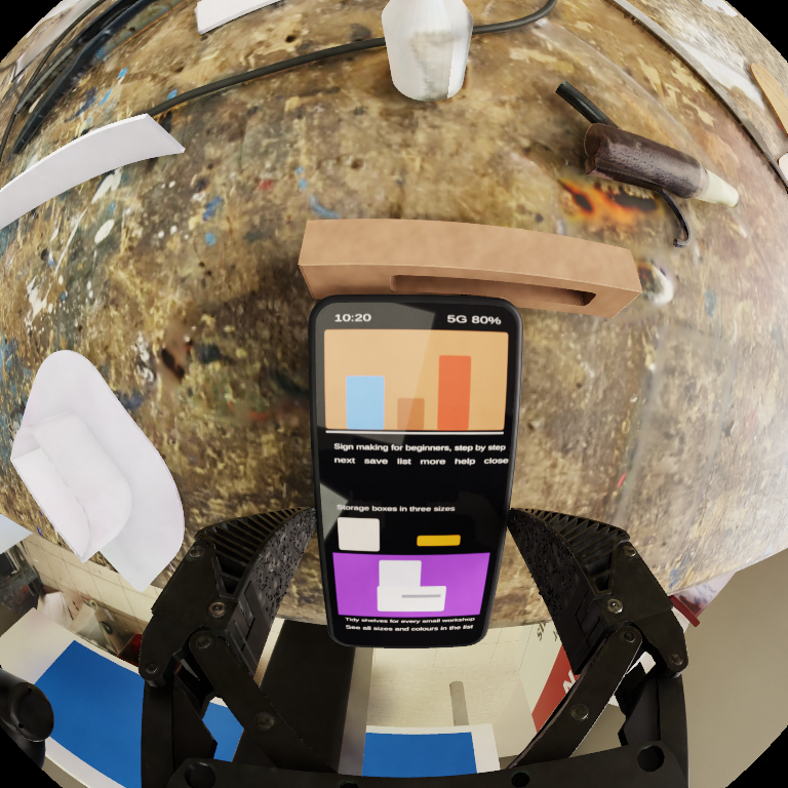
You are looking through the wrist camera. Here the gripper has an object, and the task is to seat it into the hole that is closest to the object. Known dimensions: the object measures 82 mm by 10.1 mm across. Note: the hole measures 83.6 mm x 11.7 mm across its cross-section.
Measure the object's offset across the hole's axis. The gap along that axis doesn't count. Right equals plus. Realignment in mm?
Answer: 31.3 mm

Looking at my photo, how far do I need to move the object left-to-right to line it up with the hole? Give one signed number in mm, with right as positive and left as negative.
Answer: +31.3 mm

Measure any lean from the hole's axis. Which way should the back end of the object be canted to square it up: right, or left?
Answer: It should be canted right.

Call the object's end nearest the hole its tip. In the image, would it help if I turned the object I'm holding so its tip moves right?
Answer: No

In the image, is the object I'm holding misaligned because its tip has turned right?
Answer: Yes

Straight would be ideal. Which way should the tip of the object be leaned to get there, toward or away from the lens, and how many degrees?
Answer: Away from the lens, 23°
